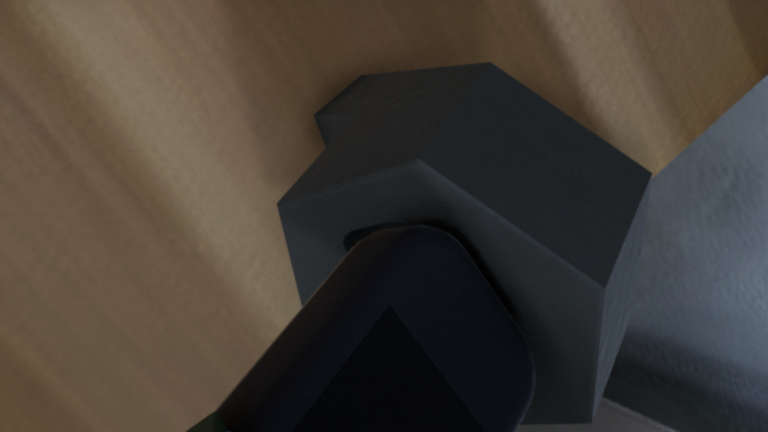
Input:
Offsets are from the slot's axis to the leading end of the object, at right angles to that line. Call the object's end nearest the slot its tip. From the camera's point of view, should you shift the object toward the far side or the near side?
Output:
The far side

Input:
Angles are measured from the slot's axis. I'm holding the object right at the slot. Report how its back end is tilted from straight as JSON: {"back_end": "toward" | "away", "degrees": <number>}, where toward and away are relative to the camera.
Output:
{"back_end": "away", "degrees": 8}

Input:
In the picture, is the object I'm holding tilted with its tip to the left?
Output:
No

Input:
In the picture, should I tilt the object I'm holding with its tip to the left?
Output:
Yes

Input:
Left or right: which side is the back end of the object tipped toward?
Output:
Left

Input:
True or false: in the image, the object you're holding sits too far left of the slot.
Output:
False

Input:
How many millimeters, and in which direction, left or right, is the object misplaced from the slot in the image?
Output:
5.7 mm, right
